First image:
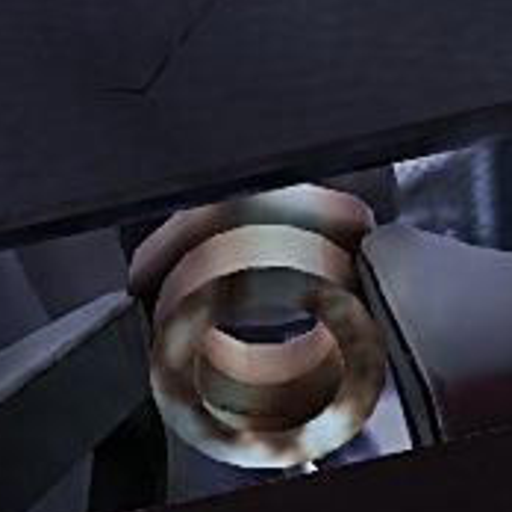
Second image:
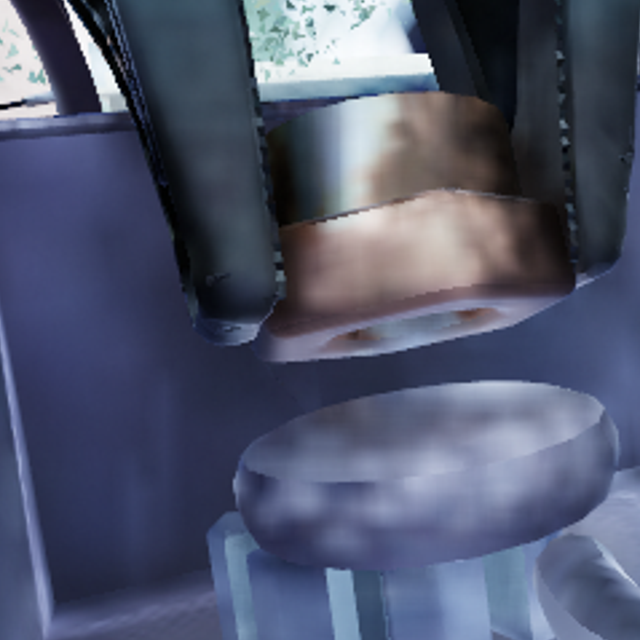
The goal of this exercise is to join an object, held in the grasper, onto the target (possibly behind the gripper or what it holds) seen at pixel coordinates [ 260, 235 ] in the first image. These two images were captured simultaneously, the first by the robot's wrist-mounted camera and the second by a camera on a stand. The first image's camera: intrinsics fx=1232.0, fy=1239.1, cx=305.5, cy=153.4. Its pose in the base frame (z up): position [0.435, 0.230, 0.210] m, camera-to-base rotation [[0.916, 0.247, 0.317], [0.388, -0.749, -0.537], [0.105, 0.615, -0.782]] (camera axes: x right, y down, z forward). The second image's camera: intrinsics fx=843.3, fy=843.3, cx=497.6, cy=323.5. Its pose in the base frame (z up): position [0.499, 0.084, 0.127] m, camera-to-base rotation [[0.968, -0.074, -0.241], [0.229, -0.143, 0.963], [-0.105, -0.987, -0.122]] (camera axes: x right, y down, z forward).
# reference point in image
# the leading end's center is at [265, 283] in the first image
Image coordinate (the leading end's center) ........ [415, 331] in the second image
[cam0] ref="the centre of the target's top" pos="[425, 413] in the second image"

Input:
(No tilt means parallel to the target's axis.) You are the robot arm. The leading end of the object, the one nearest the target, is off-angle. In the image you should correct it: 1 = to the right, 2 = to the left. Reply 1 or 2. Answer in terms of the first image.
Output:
2
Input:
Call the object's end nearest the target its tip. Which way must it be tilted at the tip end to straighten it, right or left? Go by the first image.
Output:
left
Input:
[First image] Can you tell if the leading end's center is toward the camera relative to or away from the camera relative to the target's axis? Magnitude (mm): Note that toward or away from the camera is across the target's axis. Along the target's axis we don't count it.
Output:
away, 0.4 mm
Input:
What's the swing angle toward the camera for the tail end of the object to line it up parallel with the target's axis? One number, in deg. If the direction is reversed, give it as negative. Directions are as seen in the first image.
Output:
-15
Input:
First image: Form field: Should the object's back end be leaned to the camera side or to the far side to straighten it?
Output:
The back end should be leaned 15° to the far side.
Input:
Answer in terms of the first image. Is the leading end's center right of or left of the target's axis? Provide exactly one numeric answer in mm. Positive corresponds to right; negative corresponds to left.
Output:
-0.1
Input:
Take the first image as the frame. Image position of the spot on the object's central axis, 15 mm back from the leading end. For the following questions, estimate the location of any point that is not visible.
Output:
[268, 364]
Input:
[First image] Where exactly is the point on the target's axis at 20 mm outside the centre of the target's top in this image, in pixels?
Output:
[276, 375]
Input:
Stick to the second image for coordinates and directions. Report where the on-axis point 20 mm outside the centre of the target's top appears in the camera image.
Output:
[396, 174]
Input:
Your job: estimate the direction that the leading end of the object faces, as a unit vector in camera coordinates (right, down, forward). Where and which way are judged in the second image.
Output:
[0.20, 0.97, -0.12]
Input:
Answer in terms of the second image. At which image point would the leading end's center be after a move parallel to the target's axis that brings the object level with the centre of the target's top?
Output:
[425, 414]
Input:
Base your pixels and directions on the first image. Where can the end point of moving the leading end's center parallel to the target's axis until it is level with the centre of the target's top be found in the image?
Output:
[260, 237]
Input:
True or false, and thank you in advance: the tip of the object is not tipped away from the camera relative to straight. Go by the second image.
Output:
True
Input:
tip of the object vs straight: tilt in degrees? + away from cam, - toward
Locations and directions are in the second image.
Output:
-14°
